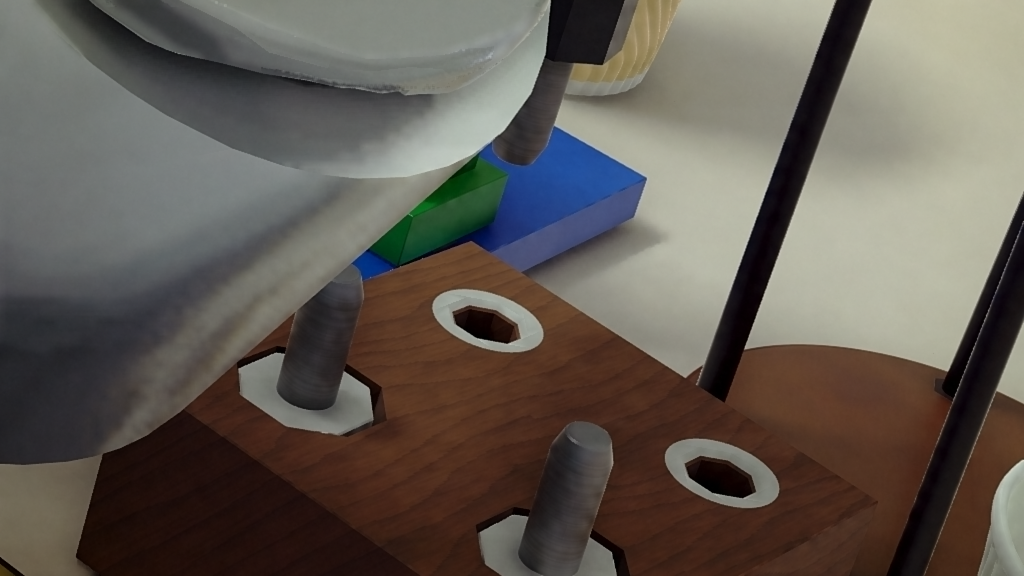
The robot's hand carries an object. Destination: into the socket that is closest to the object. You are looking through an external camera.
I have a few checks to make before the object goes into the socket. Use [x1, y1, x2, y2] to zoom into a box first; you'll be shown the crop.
[210, 0, 730, 520]
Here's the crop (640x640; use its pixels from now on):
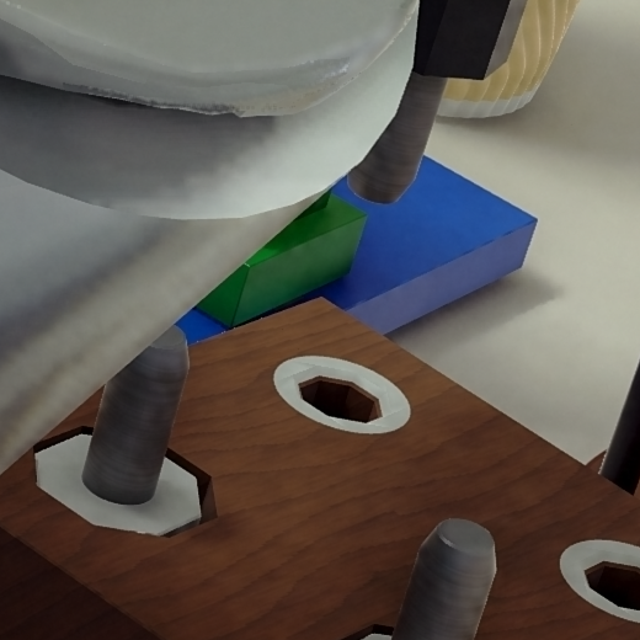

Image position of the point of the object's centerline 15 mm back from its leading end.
(403, 97)

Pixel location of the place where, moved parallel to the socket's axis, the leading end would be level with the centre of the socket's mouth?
(314, 374)

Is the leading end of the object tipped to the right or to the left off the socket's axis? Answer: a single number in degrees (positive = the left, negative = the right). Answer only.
+1

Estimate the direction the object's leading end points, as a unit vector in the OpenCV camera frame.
[-0.28, 0.84, 0.46]

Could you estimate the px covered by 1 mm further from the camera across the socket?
3.4

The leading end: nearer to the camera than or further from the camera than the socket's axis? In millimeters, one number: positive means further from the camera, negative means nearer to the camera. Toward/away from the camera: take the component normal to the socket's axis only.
+3.1

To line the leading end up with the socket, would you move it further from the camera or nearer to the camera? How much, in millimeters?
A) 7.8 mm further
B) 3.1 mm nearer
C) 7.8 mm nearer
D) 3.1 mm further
B

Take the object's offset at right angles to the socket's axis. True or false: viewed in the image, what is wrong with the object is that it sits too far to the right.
False

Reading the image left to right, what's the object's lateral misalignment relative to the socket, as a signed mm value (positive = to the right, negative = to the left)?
-4.6 mm

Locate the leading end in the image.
(372, 192)

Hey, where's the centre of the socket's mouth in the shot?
(342, 394)

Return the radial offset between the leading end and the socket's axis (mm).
5.5 mm
